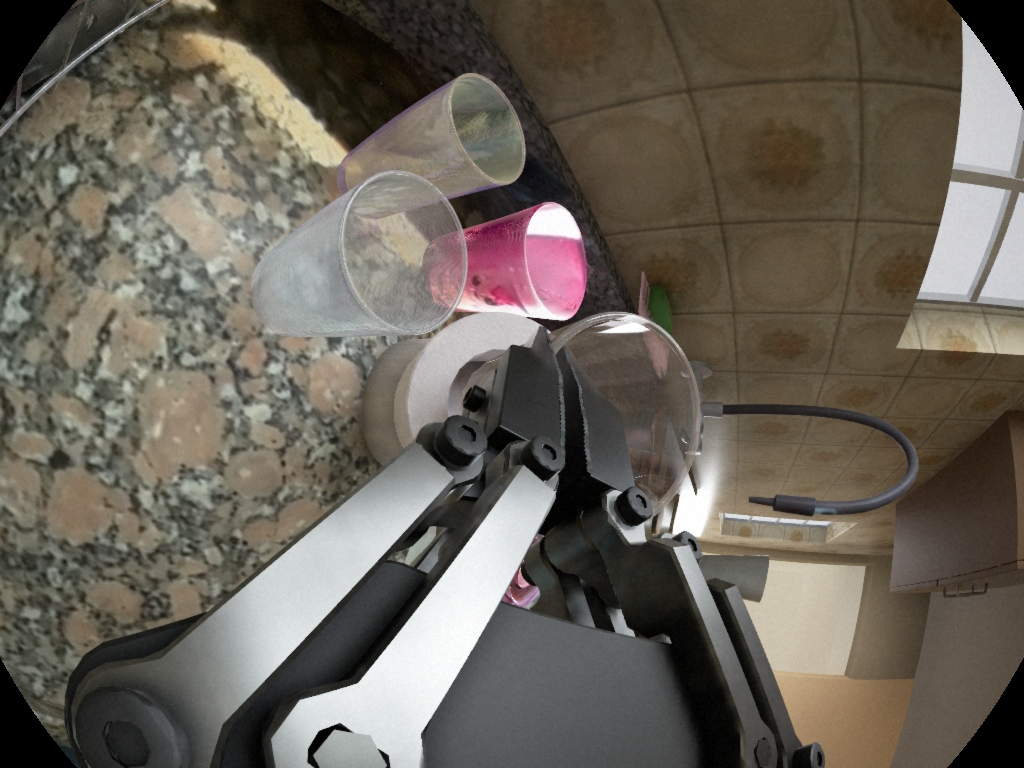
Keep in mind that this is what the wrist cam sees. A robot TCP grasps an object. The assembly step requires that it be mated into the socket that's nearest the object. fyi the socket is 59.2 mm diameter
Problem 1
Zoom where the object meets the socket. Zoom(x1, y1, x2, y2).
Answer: zoom(430, 310, 690, 570)
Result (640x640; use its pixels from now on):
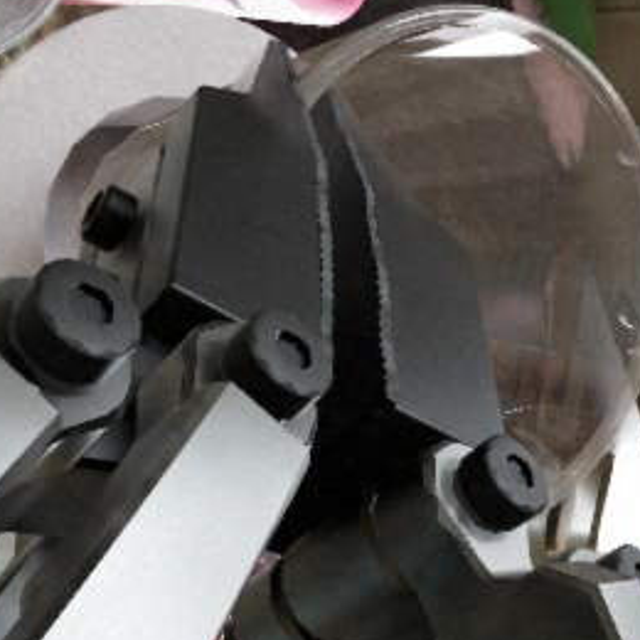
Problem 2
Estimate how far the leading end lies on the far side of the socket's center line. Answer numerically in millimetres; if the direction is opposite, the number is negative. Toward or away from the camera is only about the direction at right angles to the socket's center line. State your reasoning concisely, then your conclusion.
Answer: Leading end at (192, 240), socket at (183, 238)
Gap along the axis ≈ 4.4 mm
Pushed straight in, it lands at (184, 241)
Its miss has a component of 0.1 px away from the camera
Scale that way ≈ 4.57 px/mm
Offset = 0.1 / 4.57 = 0.0 mm
=> 0.0
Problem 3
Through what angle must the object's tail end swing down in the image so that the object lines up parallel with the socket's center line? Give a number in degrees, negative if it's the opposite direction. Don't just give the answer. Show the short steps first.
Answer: Leading end at (192, 240)
50 mm back along its center line: (312, 259)
If it were straight, that would be at (314, 225)
The difference has a component of 32.9 px down in the image
At about 6.52 px/mm, that's 32.9 / 6.52 = 5.0 mm
Its tail end leans asin(5.0 / 50) = 6° that way, so its leading end points up in the image
=> -6
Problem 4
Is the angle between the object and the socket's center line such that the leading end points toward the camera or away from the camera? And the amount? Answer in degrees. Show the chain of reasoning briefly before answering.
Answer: If it were straight, the object would be seen about 22° from end-on
It's seen about 22° from end-on
Its tail end leans 22 - 22 = 0°
=> 0°
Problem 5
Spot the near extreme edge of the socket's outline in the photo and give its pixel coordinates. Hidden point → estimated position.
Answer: (42, 255)
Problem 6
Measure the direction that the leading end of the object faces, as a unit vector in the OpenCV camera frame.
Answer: [-0.38, 0.00, 0.93]
